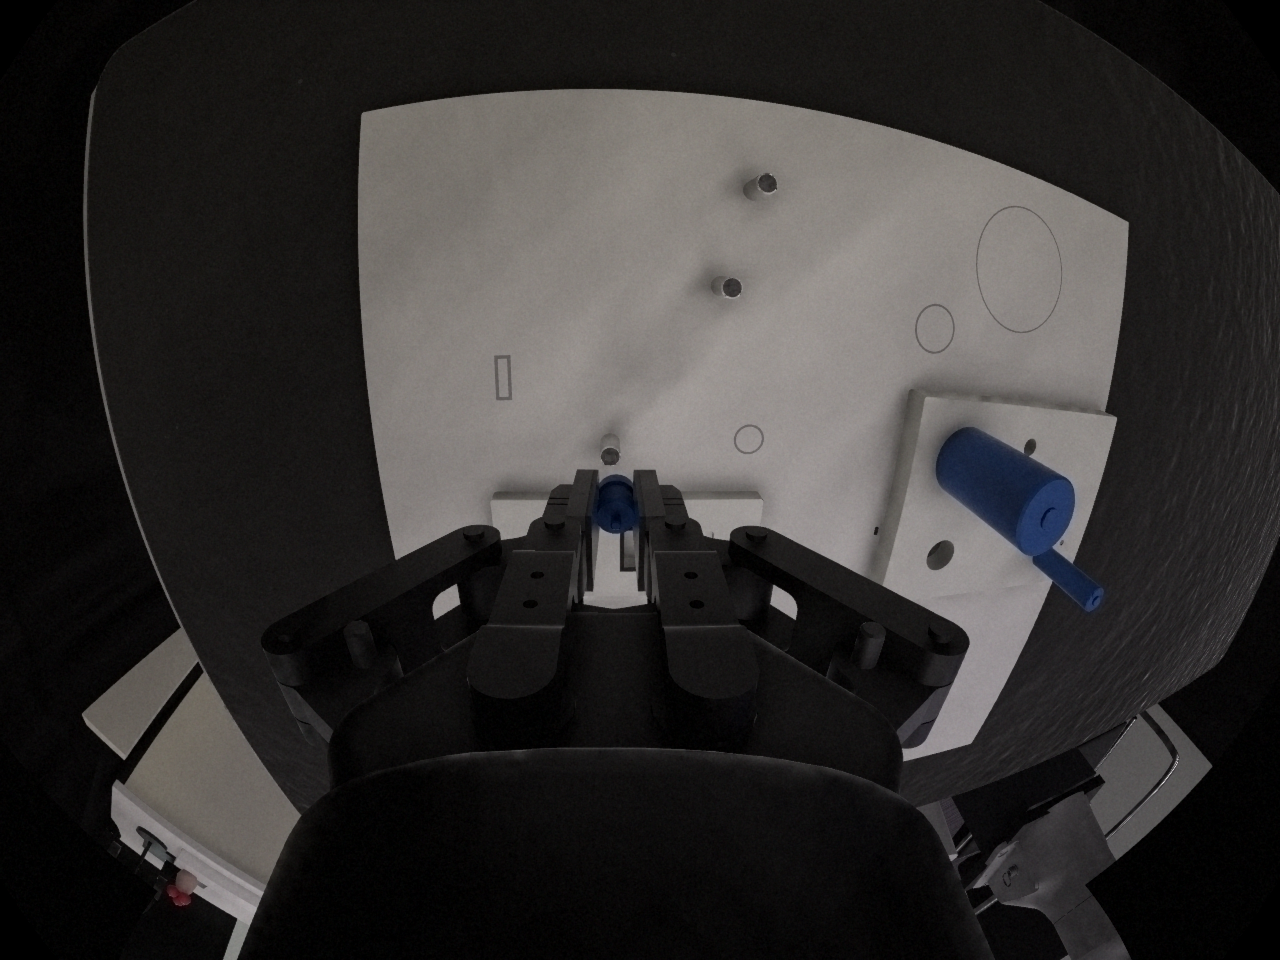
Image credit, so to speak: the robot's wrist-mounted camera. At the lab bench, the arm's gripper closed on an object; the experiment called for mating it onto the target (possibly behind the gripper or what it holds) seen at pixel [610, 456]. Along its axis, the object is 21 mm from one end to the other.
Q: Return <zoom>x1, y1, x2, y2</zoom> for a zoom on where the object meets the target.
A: <zoom>570, 410, 720, 560</zoom>
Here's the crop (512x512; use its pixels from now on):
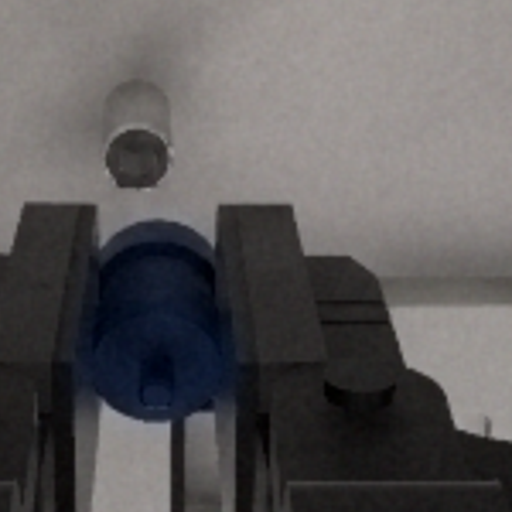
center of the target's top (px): (137, 159)
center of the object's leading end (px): (158, 275)
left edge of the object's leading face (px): (92, 276)
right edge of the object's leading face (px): (223, 274)
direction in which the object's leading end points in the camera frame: [-0.03, -0.48, 0.88]
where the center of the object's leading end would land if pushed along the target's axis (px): (153, 172)
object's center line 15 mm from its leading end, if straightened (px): (161, 344)
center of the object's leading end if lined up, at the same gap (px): (139, 260)
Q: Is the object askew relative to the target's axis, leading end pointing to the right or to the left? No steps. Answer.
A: right
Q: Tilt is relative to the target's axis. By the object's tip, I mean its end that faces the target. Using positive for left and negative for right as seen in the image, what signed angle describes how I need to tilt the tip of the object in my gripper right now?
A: 2°
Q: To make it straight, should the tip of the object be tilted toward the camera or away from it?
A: The tip should be tilted 6° away from the camera.
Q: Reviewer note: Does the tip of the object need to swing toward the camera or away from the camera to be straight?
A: The tip needs to swing 6° away from the camera.
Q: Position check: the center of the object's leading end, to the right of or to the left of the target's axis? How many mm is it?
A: right, 1.7 mm
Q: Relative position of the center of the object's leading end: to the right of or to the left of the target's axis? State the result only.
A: right
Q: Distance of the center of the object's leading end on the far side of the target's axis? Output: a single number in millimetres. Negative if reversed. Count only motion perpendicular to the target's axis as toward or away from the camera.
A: 1.6
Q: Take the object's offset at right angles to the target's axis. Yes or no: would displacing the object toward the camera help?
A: Yes
